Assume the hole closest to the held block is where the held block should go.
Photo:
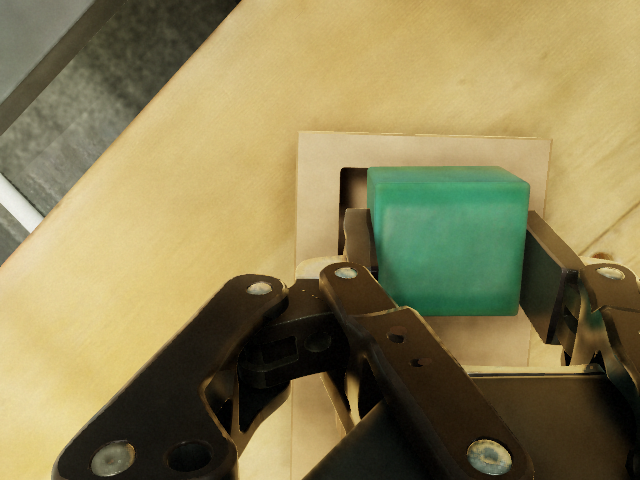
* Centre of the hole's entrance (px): (404, 231)
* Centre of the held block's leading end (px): (430, 226)
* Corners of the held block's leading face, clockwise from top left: (366, 165), (500, 164), (490, 282), (364, 283)
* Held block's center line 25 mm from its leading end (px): (449, 250)
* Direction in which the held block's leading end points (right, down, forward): [-0.01, -0.28, 0.96]
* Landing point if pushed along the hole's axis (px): (428, 223)
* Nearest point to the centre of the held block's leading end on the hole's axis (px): (405, 234)

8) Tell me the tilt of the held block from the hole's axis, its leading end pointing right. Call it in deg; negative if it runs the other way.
-3.0

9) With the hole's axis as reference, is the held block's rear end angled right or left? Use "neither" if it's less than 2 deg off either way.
Right

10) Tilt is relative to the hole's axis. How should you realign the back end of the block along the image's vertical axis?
Tilt it up

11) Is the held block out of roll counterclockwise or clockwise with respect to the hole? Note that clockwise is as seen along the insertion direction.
Counterclockwise

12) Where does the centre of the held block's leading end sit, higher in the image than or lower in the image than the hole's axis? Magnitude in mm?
Higher, 2.7 mm

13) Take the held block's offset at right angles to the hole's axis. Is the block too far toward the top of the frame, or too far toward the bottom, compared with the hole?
Too far toward the top
